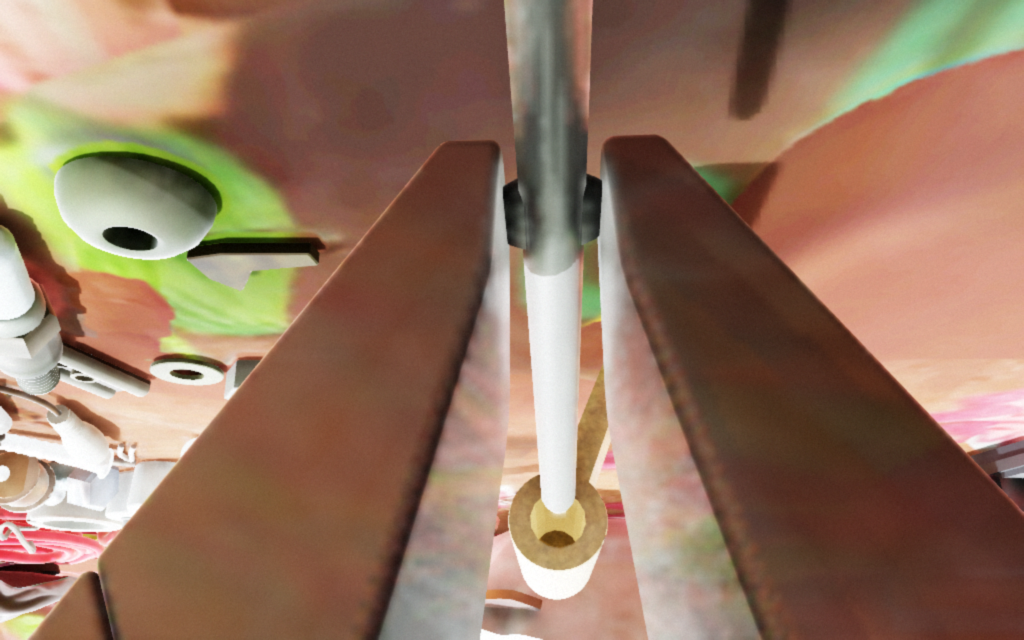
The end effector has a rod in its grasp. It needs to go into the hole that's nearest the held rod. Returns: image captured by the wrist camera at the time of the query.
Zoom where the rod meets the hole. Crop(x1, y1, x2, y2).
crop(470, 410, 620, 560)
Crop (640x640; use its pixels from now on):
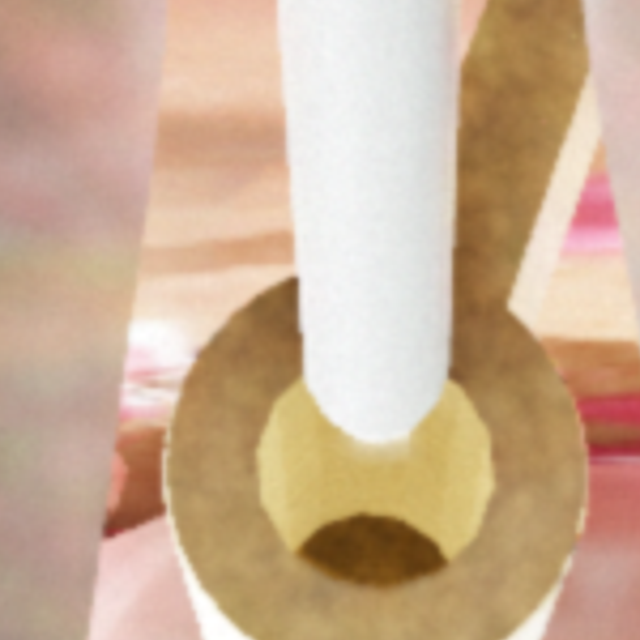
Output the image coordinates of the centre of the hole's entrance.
[375, 467]
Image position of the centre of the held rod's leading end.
[376, 401]
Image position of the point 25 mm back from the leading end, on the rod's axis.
[371, 114]
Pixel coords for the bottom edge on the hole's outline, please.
[377, 588]
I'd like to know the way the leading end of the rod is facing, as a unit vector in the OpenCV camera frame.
[0.05, 0.49, 0.87]
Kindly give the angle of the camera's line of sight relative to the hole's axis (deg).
9°
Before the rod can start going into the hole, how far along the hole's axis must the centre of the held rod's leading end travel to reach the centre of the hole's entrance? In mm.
Hard to tell when looking along the axis: about 10 to 24 mm. A look from the side would settle it.
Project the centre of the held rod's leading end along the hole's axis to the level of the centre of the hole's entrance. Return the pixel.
[374, 465]
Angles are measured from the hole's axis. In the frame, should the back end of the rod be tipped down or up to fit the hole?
down
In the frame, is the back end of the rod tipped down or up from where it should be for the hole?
up
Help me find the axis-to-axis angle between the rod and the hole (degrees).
7°
